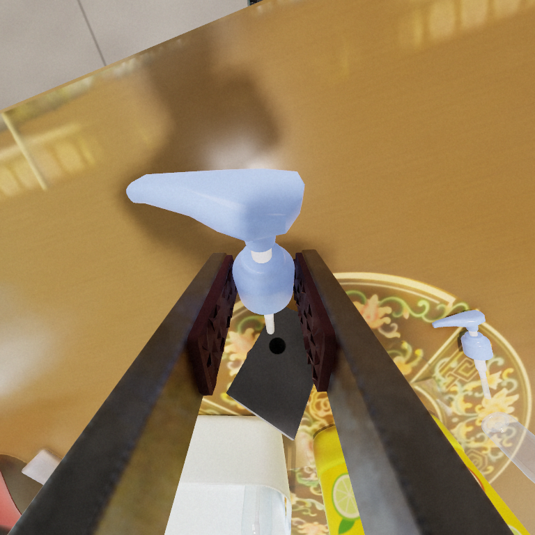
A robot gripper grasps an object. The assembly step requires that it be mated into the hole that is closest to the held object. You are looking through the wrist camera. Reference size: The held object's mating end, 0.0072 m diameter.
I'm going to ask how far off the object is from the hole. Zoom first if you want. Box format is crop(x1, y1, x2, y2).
crop(230, 280, 330, 380)
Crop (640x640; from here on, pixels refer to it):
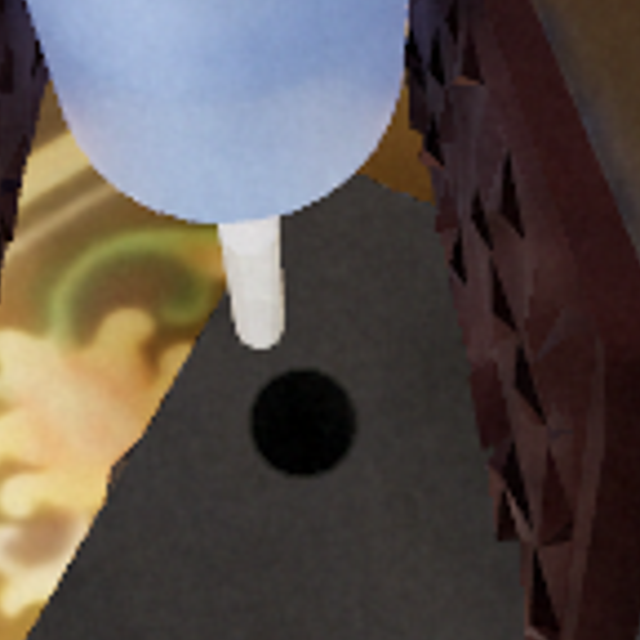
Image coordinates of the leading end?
(259, 323)
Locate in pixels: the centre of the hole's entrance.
(302, 421)
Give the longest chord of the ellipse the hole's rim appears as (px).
106 px
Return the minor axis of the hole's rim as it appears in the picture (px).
102 px
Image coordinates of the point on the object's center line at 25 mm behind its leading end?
(250, 237)
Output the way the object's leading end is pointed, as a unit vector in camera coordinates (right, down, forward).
[0.04, 0.54, 0.84]
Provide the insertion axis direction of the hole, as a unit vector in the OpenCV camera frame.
[0.07, 0.66, 0.75]
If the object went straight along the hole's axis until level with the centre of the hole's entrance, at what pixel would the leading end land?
(272, 427)
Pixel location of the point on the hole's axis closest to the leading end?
(295, 317)
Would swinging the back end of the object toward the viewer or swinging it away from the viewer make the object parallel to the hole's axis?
Away
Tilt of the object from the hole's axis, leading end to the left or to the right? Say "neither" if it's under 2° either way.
neither
